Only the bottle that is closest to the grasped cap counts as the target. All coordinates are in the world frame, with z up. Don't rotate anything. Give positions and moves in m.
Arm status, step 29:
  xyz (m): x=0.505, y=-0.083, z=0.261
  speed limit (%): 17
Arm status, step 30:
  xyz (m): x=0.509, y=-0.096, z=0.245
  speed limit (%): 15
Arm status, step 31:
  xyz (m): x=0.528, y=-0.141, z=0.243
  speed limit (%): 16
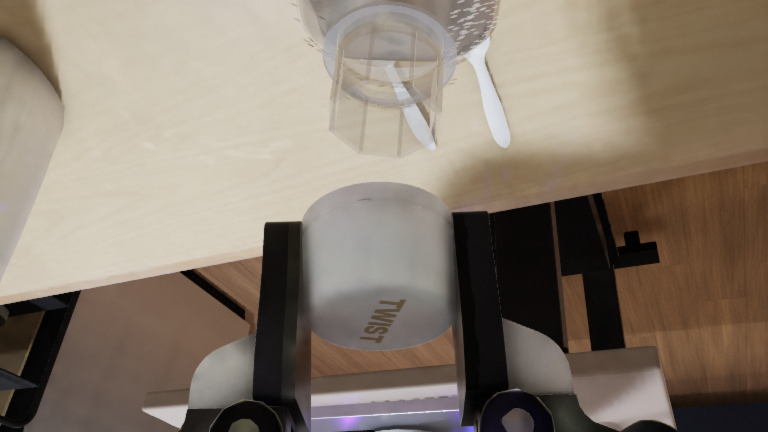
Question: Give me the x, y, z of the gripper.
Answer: x=0.528, y=-0.141, z=0.243
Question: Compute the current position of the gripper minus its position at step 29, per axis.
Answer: x=0.023, y=-0.058, z=-0.018
